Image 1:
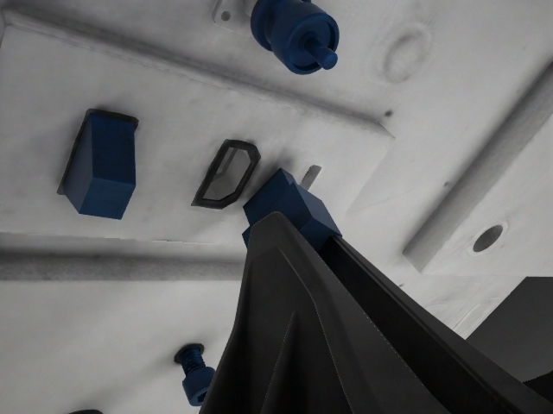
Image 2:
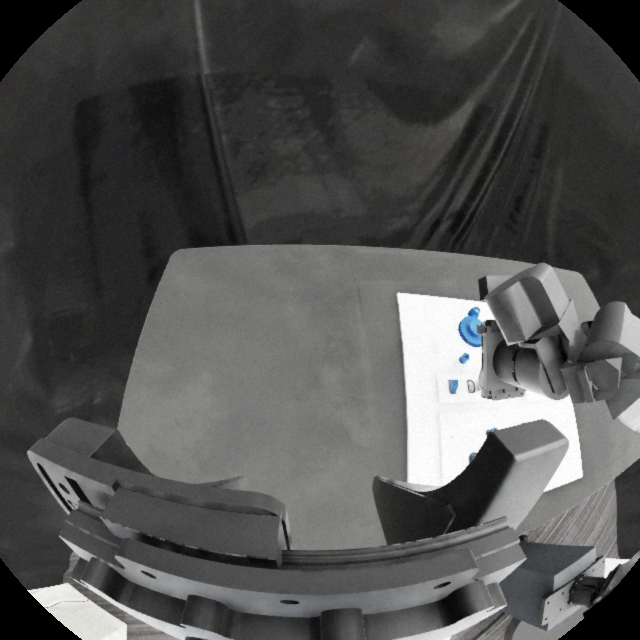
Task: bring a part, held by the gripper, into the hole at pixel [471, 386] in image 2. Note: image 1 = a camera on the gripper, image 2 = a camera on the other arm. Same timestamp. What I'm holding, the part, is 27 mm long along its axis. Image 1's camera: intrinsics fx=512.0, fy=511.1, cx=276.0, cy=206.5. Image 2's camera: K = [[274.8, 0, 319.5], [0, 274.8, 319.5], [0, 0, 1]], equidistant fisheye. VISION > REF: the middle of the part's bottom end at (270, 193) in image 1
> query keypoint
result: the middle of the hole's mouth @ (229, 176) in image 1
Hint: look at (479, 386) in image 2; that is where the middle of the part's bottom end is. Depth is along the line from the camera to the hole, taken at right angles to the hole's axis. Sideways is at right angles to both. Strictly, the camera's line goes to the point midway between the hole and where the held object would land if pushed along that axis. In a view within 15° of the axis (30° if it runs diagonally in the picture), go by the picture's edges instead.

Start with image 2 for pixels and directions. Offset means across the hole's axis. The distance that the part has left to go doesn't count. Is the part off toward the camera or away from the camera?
away from the camera
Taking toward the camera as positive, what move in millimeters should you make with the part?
11 mm
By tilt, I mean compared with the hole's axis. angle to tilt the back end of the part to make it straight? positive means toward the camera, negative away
-11°
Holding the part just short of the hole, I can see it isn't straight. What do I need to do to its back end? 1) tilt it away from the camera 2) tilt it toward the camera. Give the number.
1
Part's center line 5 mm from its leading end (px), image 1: (275, 203)
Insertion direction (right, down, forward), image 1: [-0.45, -0.63, 0.63]
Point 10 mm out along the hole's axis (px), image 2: (474, 384)
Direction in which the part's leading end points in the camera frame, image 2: [0.18, 0.54, 0.82]
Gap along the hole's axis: 4 mm
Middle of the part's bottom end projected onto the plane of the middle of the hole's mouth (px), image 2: (478, 387)
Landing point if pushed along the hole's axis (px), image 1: (264, 185)
